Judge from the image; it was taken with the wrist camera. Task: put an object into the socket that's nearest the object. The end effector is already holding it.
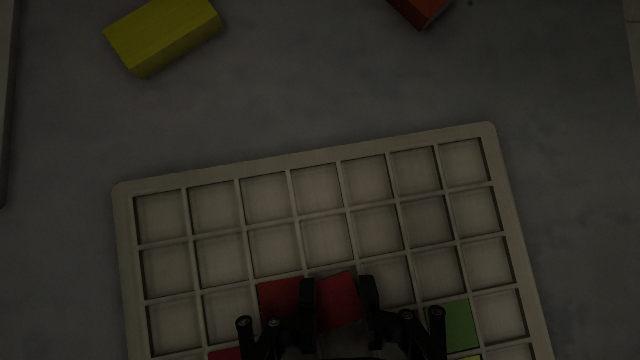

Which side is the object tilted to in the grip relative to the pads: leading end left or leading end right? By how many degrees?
Unclear from this view: probably between 20° left and 13° right. A closer look or another angle would help.
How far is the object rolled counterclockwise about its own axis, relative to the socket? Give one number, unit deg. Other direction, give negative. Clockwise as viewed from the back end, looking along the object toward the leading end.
+9
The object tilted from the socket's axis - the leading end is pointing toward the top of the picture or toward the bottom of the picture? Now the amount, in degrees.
up, 5°
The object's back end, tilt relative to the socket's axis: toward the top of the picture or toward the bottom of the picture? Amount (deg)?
down, 5°
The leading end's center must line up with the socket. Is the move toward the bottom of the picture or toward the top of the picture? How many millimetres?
up, 2.3 mm
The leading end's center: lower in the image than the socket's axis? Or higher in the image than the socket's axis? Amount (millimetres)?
lower, 2.3 mm
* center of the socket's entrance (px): [336, 294]
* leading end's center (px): [334, 300]
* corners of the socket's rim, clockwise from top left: [308, 274], [355, 264], [365, 314], [316, 324]
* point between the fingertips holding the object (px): [337, 292]
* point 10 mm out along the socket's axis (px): [338, 298]
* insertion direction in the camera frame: [-0.05, 0.12, 0.99]
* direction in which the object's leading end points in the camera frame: [0.00, 0.04, 1.00]
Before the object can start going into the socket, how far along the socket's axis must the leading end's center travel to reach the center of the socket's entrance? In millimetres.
Can't tell exactly from nearly end-on: probably 0 to 11 mm. A look from the side would help.
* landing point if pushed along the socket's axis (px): [334, 298]
